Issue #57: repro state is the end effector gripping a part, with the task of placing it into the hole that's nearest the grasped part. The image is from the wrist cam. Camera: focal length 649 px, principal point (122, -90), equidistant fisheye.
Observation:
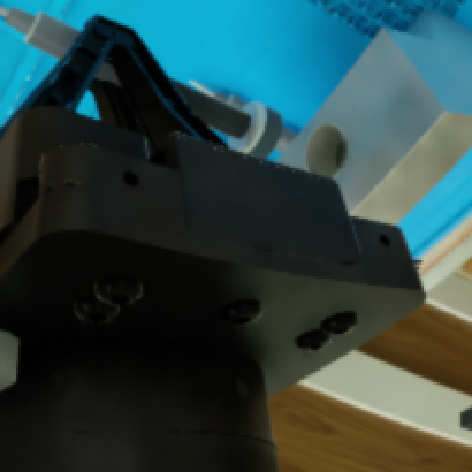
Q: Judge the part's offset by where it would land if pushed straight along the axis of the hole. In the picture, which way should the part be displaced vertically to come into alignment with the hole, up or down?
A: Down
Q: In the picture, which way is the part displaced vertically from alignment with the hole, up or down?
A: Up
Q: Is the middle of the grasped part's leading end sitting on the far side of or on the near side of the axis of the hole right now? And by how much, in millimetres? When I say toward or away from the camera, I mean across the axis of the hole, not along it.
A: 4.1 mm to the near side
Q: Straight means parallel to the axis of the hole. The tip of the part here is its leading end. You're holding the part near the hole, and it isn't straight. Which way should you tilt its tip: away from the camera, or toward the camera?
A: away
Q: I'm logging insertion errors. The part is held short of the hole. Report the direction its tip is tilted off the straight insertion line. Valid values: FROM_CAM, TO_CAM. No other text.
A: TO_CAM
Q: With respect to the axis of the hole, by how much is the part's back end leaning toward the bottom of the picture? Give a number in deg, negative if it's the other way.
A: -14
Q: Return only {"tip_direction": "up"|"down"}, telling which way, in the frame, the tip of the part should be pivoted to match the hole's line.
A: {"tip_direction": "up"}
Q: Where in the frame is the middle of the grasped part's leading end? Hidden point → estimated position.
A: (267, 137)
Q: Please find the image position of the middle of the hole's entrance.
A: (325, 152)
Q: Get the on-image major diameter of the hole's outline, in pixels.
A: 55
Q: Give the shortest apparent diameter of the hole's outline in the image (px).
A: 38
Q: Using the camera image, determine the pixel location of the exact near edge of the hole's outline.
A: (344, 154)
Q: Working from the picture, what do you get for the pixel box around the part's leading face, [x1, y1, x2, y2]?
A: [250, 111, 284, 163]
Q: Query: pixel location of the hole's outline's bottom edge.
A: (320, 179)
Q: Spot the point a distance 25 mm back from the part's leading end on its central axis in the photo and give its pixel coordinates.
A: (197, 106)
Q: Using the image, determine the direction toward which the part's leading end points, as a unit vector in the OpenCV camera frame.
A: [0.87, 0.47, 0.14]
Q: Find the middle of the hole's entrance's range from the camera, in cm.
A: 22.2 cm
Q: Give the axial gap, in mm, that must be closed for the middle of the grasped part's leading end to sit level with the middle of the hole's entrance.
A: 29.3 mm
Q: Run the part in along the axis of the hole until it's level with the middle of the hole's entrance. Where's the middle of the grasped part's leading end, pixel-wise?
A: (334, 145)
